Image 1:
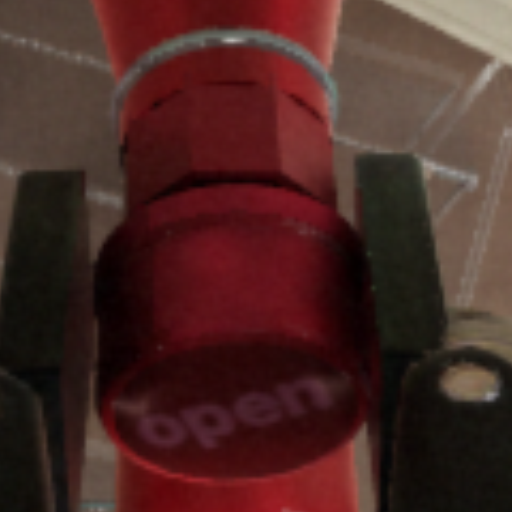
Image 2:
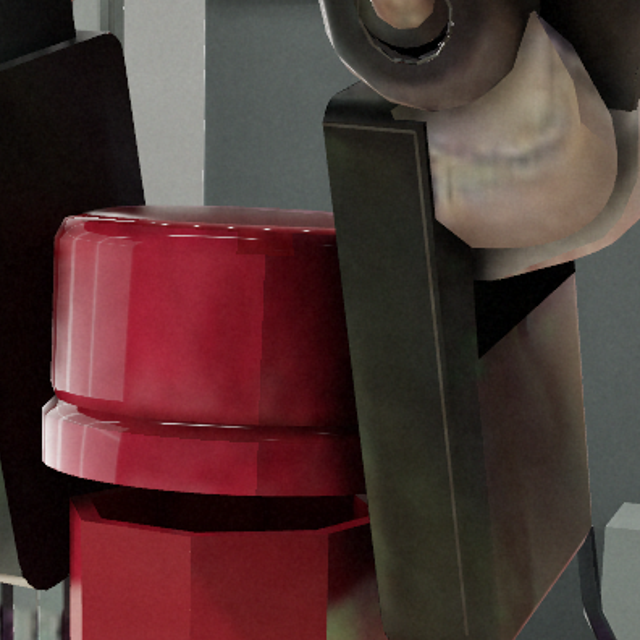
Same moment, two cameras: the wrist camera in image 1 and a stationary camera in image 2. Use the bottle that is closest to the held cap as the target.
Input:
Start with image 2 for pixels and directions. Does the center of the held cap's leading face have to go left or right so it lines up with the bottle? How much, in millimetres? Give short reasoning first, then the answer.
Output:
Leading end at (246, 462), bottle at (232, 505)
Gap along the axis ≈ 2.9 mm
Pushed straight on, it lands at (246, 502)
Its miss has a component of 13.1 px right
Scale that way ≈ 13.91 px/mm
Offset = 13.1 / 13.91 = 0.9 mm
Answer: left, 0.9 mm

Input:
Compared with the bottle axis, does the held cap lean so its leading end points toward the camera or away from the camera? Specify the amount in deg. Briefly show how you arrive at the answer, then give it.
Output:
If it were straight, the held cap would be seen about 81° from end-on
It's seen about 82° from end-on
Its tail end leans 82 - 81 = 1° away from the camera, so its leading end points toward the camera
Answer: toward, 1°

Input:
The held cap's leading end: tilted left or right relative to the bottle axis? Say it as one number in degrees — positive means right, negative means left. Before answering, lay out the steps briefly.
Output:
Leading end at (246, 462)
10 mm back along its center line: (251, 323)
If it were straight, that would be at (248, 323)
The difference has a component of 3.1 px right
At about 14.05 px/mm, that's 3.1 / 14.05 = 0.2 mm
Its tail end leans asin(0.2 / 10) = 1° that way, so its leading end points left
Answer: -1
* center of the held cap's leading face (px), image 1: (231, 273)
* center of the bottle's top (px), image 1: (230, 241)
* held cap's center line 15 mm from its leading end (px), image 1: (235, 393)
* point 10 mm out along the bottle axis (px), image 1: (234, 317)
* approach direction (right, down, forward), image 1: [-0.08, -0.65, 0.75]
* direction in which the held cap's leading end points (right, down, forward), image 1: [-0.06, -0.67, 0.74]
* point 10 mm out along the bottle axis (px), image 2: (234, 366)
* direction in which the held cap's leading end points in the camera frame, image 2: [-0.04, 0.98, 0.17]
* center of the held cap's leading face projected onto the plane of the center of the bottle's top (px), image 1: (230, 251)

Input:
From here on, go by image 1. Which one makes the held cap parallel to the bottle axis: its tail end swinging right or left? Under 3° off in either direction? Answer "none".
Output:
none
